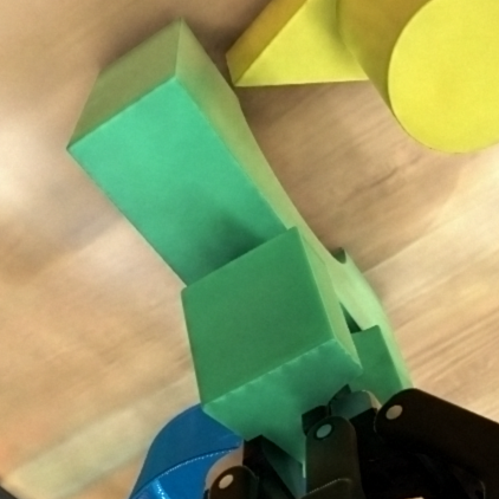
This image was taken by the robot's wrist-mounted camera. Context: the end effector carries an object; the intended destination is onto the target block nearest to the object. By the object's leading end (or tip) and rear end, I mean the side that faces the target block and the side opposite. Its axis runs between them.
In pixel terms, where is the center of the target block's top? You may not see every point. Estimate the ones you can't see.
[273, 303]
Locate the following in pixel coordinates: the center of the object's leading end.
[299, 322]
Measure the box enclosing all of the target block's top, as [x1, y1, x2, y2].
[63, 74, 426, 461]
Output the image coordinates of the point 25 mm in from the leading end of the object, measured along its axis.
[319, 390]
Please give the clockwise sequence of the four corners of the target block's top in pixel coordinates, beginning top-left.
[63, 150], [174, 74], [426, 416], [341, 461]
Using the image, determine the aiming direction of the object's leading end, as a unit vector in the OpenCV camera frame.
[-0.25, -0.72, 0.65]
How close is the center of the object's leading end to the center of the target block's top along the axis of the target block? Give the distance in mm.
12.5 mm
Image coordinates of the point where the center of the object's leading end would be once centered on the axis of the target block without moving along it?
[276, 326]
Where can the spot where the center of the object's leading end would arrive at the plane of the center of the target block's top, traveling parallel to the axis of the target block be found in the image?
[294, 300]
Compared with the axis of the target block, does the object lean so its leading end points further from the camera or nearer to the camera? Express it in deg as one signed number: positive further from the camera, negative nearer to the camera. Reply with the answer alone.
-17
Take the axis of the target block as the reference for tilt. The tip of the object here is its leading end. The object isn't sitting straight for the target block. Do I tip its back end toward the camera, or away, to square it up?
Toward
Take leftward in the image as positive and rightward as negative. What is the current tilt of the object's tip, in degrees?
5°
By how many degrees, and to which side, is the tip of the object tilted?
5° to the left
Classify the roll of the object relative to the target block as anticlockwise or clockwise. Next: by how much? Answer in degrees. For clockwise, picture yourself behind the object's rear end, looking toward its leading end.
clockwise, 1°
